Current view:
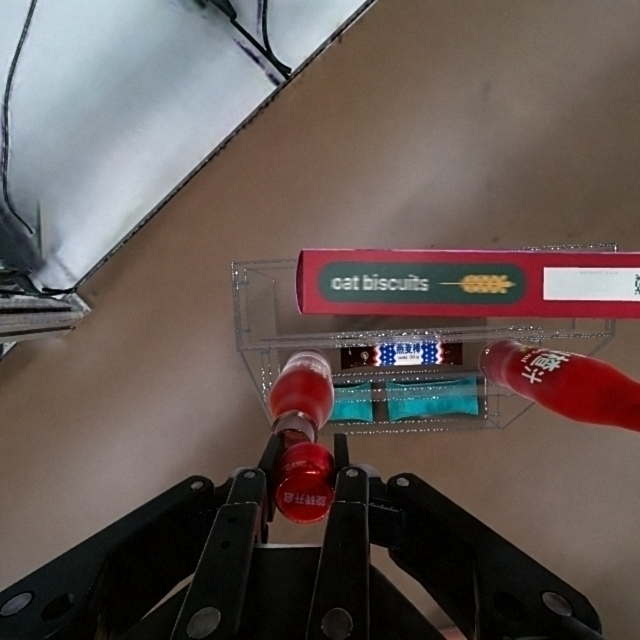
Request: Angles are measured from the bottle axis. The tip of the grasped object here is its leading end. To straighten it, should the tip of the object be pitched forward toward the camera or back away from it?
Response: The tip should be pitched back away from the camera.
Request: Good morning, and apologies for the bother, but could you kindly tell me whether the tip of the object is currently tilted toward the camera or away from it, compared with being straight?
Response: Toward
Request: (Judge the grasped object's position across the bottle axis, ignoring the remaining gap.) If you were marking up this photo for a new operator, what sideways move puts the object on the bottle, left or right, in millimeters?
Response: Left, 10.0 mm
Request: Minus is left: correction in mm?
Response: -10.0 mm
